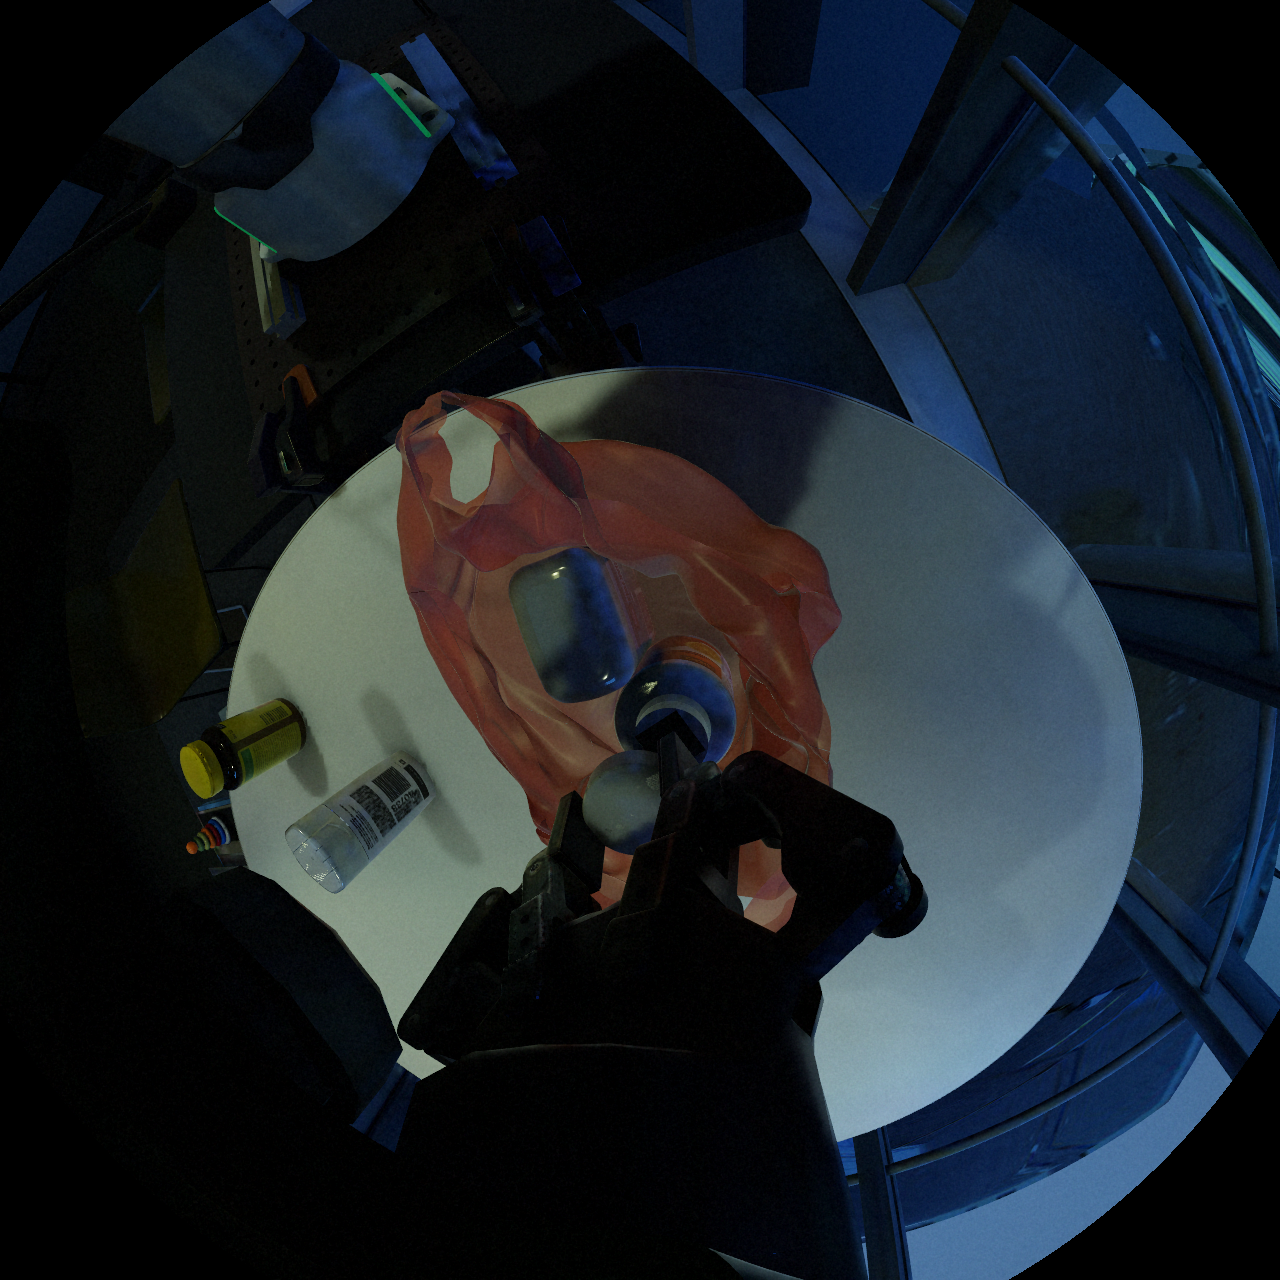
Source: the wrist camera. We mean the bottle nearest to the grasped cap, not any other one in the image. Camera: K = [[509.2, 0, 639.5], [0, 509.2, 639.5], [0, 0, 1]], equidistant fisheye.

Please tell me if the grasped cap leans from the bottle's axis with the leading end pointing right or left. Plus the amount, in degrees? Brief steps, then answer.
Leading end at x=638, y=797
10 mm back along its center line: x=637, y=810
If it were straight, that would be at x=634, y=810
The difference has a component of 2.7 px right
At about 2.8 px/mm, that's 2.7 / 2.8 = 1.0 mm
Its tail end leans asin(1.0 / 10) = 6° that way, so its leading end points left
Final answer: 6° left
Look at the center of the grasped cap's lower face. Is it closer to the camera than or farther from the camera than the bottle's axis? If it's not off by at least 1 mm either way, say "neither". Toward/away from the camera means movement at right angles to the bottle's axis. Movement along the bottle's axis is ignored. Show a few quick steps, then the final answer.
Leading end at x=638, y=797, bottle at x=670, y=743
Gap along the axis ≈ 24.7 mm
Pushed straight on, it lands at x=647, y=768
Its miss has a component of 29.9 px farther from the camera
Scale that way ≈ 2.17 px/mm
Offset = 29.9 / 2.17 = 13.8 mm
Final answer: Farther
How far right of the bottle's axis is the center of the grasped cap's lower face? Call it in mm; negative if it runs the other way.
-6.6
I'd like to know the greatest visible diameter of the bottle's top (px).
76
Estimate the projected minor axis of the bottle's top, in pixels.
69
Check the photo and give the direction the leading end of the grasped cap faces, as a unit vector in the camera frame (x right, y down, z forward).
[0.05, -0.21, 0.98]
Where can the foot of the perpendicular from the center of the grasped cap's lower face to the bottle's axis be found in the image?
x=664, y=770
